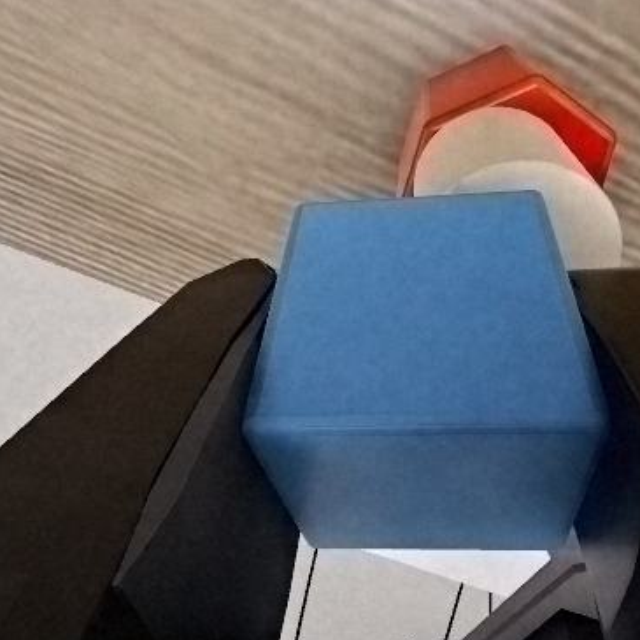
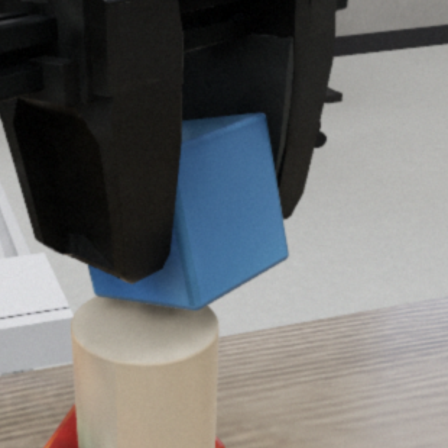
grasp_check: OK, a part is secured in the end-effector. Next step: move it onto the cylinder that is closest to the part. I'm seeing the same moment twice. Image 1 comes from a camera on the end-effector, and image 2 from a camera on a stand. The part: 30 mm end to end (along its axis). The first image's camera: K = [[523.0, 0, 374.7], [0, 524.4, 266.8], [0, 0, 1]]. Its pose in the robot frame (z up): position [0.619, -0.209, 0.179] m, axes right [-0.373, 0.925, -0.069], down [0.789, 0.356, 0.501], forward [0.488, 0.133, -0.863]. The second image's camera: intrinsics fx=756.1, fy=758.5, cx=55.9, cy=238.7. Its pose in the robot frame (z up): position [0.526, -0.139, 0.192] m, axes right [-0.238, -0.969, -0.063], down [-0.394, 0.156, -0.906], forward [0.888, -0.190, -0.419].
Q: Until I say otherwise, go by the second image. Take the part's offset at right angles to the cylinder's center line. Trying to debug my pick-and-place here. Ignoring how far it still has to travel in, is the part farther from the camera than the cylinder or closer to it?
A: Farther
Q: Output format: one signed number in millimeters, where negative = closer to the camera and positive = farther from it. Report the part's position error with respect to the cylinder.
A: 9.6
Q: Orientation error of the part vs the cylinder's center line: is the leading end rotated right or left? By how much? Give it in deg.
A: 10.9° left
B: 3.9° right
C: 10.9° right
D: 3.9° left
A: C
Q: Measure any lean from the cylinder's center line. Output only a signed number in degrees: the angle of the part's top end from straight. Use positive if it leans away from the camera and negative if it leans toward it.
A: 9.6
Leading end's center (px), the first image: [421, 277]
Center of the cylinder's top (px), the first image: [515, 261]
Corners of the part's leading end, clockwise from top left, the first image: [292, 200], [544, 183], [523, 338], [332, 345]
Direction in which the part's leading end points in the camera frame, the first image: [0.04, -0.70, 0.71]
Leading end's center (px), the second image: [190, 278]
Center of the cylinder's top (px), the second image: [144, 320]
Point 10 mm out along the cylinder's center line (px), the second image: [143, 275]
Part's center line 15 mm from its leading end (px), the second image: [176, 207]
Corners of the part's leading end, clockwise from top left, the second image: [92, 297], [184, 250], [292, 258], [198, 314]
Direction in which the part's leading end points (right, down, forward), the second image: [0.23, 0.95, 0.23]
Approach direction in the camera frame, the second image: [0.06, 0.91, 0.42]
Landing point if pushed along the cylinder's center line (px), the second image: [190, 296]
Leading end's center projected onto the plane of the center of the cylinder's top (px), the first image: [420, 261]
